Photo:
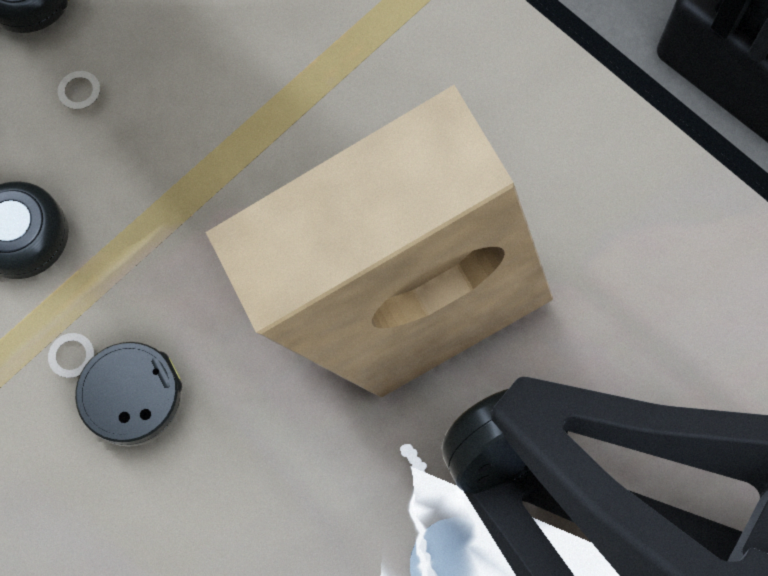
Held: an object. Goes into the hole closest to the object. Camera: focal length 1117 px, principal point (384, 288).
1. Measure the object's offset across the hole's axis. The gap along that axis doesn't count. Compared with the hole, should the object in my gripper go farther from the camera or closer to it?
It should go closer to the camera.
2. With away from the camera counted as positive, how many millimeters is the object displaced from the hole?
18.7 mm
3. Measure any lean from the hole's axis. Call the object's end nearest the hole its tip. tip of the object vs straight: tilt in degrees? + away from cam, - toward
+16°
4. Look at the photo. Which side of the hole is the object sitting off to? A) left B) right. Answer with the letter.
A
